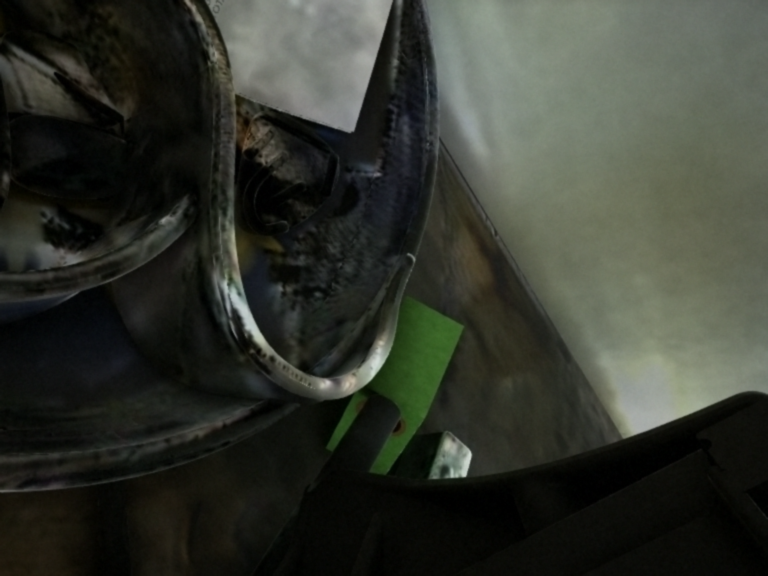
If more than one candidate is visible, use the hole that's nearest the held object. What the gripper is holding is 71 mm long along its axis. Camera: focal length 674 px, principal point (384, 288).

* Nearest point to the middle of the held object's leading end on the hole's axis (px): (379, 421)
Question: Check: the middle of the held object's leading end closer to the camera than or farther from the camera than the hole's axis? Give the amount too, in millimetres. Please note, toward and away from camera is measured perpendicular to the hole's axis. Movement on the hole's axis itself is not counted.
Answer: Closer, 9 mm
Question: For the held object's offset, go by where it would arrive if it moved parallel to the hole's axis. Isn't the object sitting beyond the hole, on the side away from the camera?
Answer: No
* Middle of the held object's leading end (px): (386, 404)
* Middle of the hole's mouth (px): (380, 418)
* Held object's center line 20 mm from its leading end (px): (355, 455)
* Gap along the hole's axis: 1 mm
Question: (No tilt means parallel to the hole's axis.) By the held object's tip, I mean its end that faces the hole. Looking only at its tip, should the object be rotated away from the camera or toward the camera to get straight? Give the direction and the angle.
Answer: Away from the camera, 4°
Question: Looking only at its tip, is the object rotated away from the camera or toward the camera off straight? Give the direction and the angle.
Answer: Toward the camera, 4°
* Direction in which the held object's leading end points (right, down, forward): [0.45, -0.61, 0.66]
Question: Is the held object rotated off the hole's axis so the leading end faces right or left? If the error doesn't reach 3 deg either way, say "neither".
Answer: Right
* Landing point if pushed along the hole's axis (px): (388, 401)
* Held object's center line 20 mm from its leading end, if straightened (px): (361, 455)
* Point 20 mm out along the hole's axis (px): (356, 468)
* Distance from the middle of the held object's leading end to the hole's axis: 9 mm
